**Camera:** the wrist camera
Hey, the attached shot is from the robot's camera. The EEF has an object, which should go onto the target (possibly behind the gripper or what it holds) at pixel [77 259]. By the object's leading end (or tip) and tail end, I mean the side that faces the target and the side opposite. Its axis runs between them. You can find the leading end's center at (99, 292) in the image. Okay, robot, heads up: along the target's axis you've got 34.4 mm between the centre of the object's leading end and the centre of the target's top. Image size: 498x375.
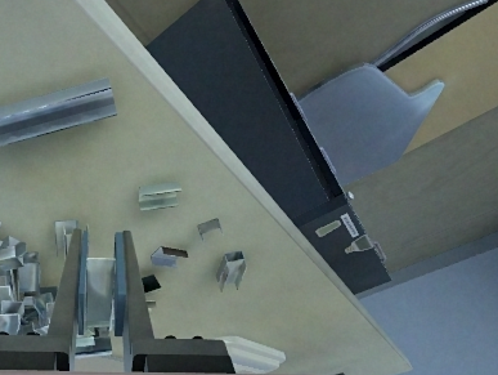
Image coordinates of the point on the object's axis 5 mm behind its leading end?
(99, 301)
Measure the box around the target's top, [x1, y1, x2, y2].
[64, 233, 89, 281]
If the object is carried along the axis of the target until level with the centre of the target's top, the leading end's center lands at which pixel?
(89, 230)
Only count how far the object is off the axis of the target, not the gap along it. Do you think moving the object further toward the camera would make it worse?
Yes
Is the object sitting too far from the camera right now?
No
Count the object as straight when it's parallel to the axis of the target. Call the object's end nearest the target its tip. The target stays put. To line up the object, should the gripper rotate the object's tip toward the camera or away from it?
Rotate the tip 8° toward the camera.
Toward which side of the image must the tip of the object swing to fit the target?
Left
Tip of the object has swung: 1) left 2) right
2
